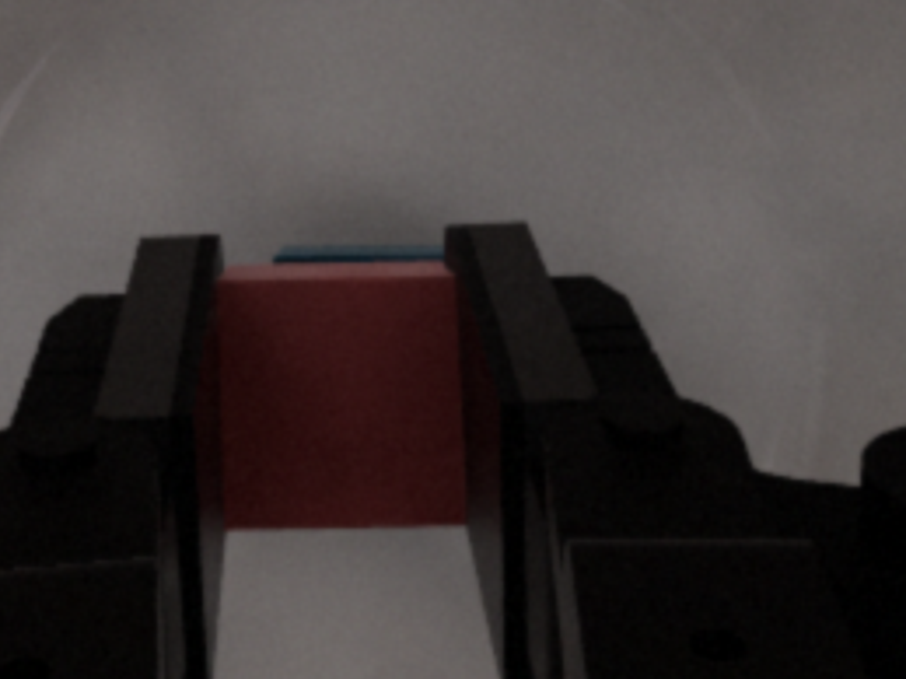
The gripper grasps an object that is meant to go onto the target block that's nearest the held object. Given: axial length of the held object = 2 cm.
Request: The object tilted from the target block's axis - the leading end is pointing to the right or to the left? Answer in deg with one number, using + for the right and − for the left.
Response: -1
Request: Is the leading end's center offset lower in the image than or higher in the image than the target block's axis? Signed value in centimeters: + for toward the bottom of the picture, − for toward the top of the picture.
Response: -0.01
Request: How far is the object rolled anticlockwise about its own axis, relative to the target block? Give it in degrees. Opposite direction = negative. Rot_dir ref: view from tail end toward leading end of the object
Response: 1
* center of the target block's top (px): (376, 360)
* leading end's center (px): (337, 371)
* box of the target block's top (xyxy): [271, 253, 483, 469]
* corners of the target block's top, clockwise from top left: (271, 254), (479, 253), (483, 468), (271, 469)
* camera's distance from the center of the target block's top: 17.9 cm
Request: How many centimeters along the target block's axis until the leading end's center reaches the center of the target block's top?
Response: Hard to tell from nearly end-on: about 0.00 to 1.80 cm. A look from the side would settle it.
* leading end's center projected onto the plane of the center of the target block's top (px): (338, 359)
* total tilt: 1°
